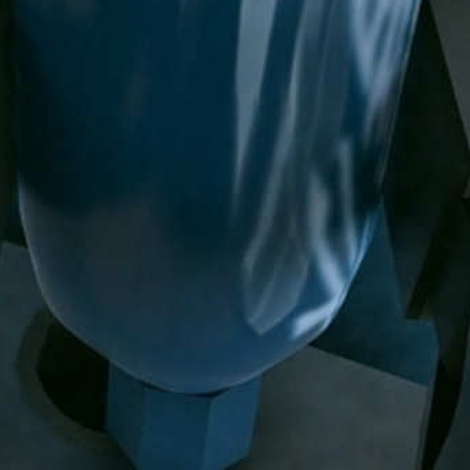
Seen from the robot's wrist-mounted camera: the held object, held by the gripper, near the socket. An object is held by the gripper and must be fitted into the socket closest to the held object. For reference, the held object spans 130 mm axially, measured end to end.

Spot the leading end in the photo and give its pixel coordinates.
(181, 419)
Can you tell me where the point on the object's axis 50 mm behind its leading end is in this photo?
(209, 121)
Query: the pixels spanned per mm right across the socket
6.7
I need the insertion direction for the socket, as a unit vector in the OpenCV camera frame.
[-0.28, 0.75, 0.60]
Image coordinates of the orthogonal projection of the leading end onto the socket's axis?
(117, 356)
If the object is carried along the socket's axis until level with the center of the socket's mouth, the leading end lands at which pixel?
(176, 430)
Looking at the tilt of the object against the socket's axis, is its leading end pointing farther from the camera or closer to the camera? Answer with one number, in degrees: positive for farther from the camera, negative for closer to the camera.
-1
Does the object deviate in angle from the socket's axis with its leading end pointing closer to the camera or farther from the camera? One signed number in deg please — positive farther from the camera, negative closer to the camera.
-1
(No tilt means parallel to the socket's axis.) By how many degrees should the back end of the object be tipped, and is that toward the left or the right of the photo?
14°, toward the right.
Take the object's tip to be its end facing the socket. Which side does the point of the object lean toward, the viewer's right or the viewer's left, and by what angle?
The viewer's right, 14°
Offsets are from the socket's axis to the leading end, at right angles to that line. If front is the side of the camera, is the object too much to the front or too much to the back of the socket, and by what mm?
Too much to the front, 5.6 mm.
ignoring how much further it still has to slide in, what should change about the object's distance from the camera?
make it farther
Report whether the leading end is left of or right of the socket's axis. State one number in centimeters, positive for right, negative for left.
1.20
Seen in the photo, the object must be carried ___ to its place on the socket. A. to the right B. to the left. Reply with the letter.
B
